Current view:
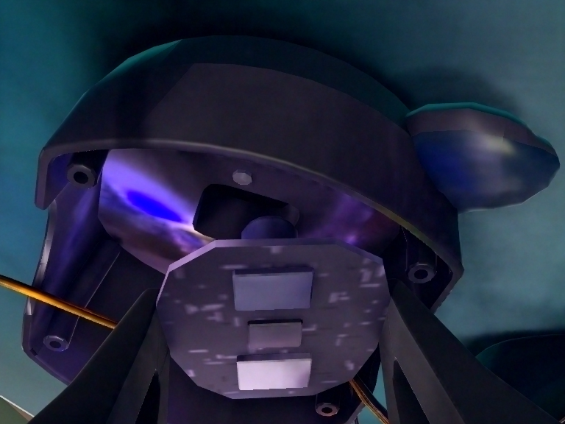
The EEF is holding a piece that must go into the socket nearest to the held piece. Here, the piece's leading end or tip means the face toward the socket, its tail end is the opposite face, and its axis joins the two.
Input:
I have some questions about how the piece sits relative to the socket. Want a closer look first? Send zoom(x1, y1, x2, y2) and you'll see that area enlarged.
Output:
zoom(90, 70, 410, 390)
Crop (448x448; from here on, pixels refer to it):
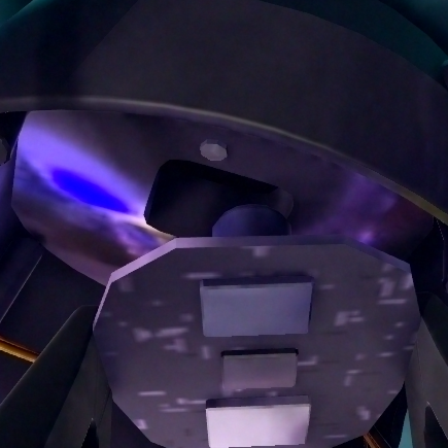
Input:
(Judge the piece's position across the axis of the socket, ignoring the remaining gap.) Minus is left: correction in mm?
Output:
-5.6 mm
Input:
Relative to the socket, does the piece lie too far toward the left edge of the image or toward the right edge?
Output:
It lies too far toward the right edge.
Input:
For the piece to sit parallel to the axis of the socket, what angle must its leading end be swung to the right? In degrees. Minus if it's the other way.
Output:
10.8
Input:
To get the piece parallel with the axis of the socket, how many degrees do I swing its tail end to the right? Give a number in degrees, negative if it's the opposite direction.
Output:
-10.8
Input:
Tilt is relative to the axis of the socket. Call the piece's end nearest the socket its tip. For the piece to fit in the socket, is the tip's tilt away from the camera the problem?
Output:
Yes
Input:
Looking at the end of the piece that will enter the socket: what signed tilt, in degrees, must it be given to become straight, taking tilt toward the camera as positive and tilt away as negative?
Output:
2.1°
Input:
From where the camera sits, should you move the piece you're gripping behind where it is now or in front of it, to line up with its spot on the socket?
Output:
Behind
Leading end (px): [251, 223]
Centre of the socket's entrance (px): [216, 210]
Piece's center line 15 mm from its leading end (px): [255, 309]
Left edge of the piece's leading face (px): [211, 221]
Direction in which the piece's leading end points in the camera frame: [-0.05, -0.81, 0.58]
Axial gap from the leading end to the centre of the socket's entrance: 1.8 mm
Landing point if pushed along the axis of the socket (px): [253, 213]
